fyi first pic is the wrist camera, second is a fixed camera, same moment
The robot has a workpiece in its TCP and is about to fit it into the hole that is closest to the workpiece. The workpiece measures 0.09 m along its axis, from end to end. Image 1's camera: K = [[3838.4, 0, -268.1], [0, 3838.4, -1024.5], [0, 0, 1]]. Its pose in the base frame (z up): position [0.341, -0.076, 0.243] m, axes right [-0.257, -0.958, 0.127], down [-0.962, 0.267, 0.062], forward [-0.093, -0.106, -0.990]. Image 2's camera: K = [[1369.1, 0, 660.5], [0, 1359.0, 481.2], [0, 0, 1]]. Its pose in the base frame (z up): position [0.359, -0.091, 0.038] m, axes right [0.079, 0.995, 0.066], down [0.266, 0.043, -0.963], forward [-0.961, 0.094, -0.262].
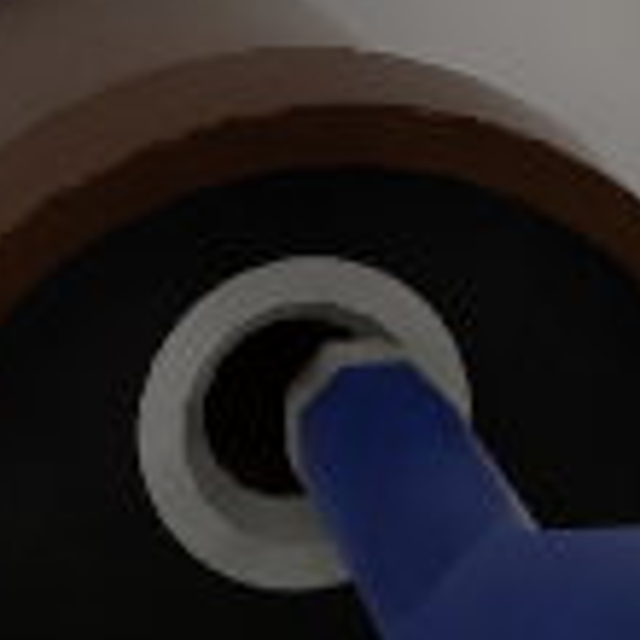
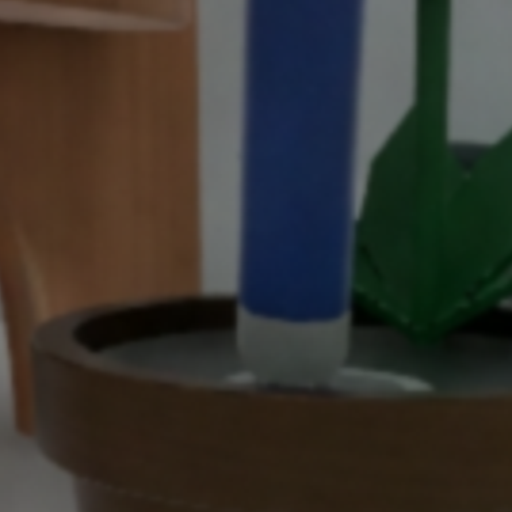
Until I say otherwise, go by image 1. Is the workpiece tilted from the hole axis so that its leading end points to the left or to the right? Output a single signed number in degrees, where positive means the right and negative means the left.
5.1
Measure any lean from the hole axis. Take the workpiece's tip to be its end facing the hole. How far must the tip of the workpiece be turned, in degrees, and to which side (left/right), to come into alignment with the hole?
5.1 degrees, left
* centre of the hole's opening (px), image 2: [325, 388]
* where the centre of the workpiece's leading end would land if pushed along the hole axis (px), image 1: [348, 396]
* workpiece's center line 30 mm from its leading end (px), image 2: [303, 70]
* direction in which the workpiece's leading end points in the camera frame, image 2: [-0.13, 0.92, 0.37]
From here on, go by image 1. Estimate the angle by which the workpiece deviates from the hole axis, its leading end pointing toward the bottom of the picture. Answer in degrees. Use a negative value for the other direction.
5.9
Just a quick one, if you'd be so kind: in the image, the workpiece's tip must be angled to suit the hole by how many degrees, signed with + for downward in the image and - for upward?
-5.9°
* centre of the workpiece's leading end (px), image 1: [356, 407]
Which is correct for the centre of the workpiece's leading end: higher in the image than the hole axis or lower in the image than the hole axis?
higher
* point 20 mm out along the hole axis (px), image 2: [326, 191]
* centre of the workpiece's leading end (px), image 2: [292, 373]
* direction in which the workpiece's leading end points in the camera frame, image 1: [-0.04, 0.04, 1.00]
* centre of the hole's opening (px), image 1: [304, 423]
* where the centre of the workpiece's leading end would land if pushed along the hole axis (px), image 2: [292, 388]
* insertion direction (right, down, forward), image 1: [-0.13, -0.06, 0.99]
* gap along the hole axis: 1.6 mm
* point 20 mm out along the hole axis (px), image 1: [397, 570]
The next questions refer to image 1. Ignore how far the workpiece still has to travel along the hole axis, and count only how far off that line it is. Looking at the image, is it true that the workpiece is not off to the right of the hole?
No
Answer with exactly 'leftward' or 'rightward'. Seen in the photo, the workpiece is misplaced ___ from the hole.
rightward
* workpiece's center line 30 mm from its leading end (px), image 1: [461, 583]
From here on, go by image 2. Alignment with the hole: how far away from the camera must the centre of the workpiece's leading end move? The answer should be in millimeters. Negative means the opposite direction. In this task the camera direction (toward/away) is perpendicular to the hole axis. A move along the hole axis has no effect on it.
0.3
